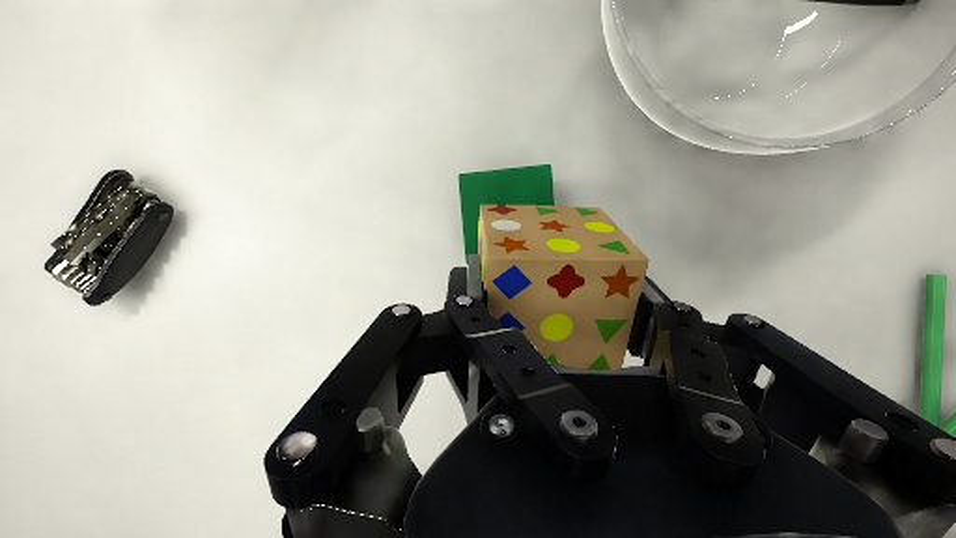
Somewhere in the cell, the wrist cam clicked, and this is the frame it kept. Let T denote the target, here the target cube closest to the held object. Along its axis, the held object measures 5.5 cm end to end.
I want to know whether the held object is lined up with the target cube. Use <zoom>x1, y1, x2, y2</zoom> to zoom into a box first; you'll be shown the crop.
<zoom>400, 100, 680, 380</zoom>
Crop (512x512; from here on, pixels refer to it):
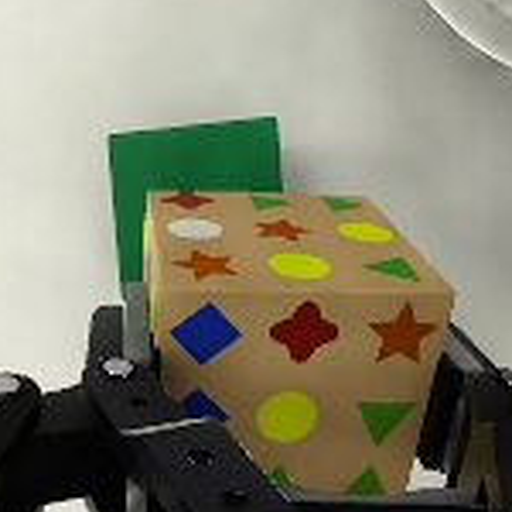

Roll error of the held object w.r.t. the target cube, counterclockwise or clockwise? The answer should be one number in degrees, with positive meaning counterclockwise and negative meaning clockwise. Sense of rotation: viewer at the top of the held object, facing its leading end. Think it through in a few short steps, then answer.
Across its leading end, its midline runs from (143, 287) to (348, 292)
Matched to the target cube, that would run from (143, 301) to (350, 278)
So it's rolled about 9° clockwise
So: -9

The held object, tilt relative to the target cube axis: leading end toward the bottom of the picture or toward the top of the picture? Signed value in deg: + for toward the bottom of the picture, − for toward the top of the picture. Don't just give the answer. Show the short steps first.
Leading end at (246, 290)
50 mm back along its center line: (284, 401)
If it were straight, that would be at (253, 304)
The difference has a component of 99.2 px toward the bottom of the picture
At about 5.16 px/mm, that's 99.2 / 5.16 = 19.2 mm
Its top leans asin(19.2 / 50) = 23° that way, so its leading end points toward the top of the picture
So: -23

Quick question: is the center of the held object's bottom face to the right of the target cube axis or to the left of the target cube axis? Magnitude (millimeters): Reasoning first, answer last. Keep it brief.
Leading end at (246, 290), target cube at (197, 211)
Gap along the axis ≈ 19.7 mm
Pushed straight on, it lands at (244, 286)
Its miss has a component of 47.8 px right
Scale that way ≈ 3.53 px/mm
Offset = 47.8 / 3.53 = 13.5 mm
So: 13.5 mm right

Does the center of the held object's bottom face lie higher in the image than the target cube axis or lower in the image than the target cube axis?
lower

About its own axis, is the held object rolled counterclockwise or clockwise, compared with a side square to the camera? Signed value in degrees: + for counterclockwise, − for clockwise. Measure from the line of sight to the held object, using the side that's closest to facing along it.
-23

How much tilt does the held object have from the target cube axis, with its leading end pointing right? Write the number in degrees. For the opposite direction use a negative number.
-7

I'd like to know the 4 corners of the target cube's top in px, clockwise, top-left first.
(105, 133), (278, 113), (291, 289), (120, 304)

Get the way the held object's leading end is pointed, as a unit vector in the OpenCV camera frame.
[-0.02, -0.46, 0.89]
